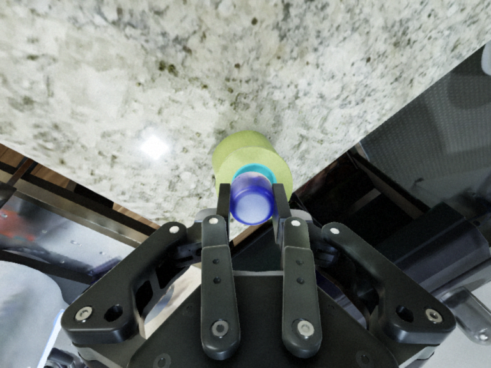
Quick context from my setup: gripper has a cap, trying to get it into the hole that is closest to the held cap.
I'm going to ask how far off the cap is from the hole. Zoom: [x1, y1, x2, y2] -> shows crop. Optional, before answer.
[210, 150, 310, 250]
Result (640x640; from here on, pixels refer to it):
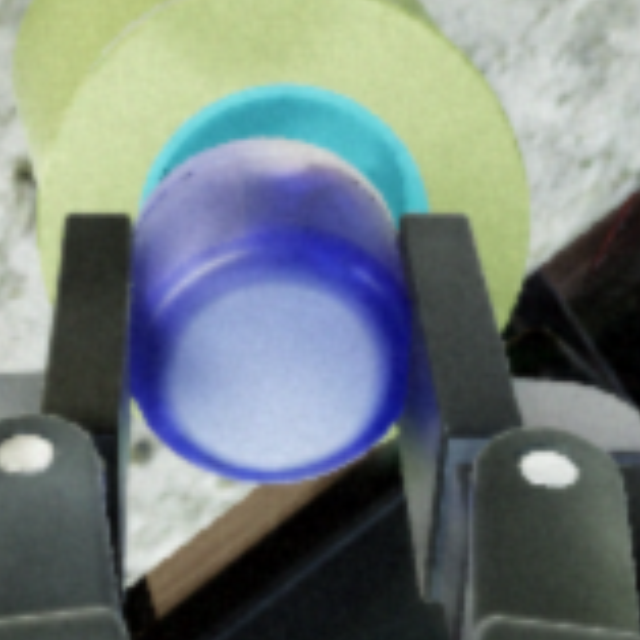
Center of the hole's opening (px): (283, 230)
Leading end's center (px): (262, 262)
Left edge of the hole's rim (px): (149, 230)
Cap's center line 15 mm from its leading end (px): (269, 330)
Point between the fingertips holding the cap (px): (267, 289)
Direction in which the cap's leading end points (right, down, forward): [-0.03, -0.44, 0.90]
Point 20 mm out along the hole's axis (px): (290, 268)
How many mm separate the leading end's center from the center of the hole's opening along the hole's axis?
Unclear from nearly end-on: about 22 to 44 mm. A look from the side would help.
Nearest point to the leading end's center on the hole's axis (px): (294, 288)
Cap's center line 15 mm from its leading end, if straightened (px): (266, 298)
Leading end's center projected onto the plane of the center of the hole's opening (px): (256, 207)
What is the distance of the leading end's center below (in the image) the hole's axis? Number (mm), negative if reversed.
-3
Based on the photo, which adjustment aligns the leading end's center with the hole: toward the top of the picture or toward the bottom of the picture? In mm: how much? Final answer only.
3 mm down
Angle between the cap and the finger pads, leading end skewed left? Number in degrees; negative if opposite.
1
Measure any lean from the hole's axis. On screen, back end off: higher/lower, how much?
Lower, 14°
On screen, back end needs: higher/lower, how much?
Higher, 14°
